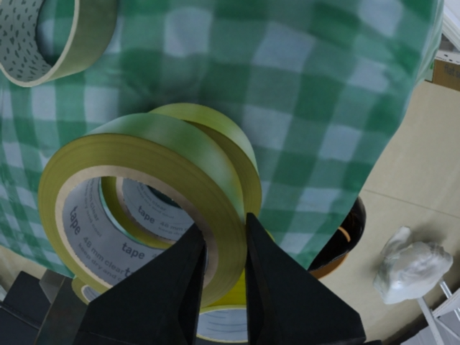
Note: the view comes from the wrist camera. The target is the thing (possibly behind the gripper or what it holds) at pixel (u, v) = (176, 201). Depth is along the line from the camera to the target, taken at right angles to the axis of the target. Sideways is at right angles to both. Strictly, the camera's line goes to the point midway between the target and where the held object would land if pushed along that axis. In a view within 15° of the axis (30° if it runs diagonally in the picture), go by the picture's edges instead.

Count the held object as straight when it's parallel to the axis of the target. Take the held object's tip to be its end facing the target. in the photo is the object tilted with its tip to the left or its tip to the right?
right
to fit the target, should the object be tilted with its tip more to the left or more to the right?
left
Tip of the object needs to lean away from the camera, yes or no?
No
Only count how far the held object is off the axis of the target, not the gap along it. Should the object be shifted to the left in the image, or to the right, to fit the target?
It should be shifted to the right.
